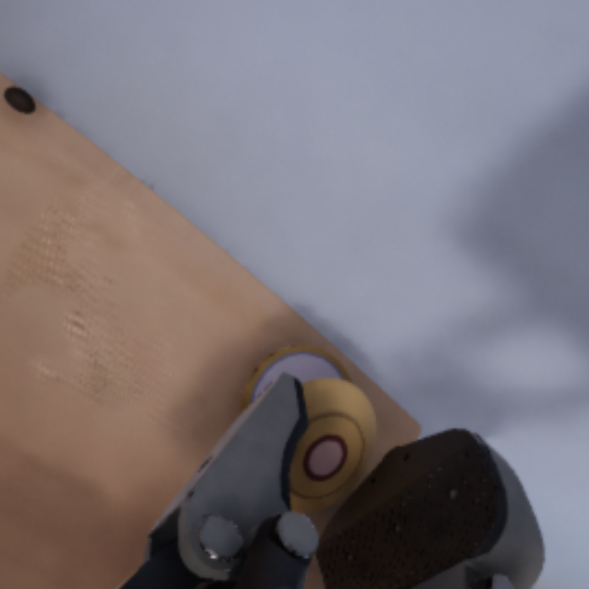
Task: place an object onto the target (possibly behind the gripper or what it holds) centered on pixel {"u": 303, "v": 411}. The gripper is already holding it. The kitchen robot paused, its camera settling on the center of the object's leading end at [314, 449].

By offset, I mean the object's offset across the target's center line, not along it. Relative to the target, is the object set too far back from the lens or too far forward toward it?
Too far forward toward the lens, 6.8 mm.
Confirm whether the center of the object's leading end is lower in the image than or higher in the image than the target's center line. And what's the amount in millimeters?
Lower, 9.2 mm
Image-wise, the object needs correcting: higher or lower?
Higher
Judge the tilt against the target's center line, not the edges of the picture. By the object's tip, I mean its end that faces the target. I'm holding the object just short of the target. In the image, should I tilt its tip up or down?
Down
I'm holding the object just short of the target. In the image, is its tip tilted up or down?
Up
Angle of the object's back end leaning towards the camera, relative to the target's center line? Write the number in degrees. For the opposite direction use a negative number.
-3
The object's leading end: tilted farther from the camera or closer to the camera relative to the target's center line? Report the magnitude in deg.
Closer, 3°
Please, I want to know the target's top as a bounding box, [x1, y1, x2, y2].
[243, 345, 356, 477]
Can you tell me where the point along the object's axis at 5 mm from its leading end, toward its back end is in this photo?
[324, 457]
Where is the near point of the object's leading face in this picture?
[250, 438]
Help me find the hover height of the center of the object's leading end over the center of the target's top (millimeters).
19.9 mm
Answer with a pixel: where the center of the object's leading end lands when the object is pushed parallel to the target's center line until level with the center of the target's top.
[276, 439]
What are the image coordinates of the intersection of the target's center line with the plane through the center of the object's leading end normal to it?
[343, 418]
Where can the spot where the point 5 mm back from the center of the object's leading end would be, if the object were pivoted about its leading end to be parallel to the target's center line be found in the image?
[325, 451]
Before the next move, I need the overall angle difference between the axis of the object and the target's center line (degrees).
17°
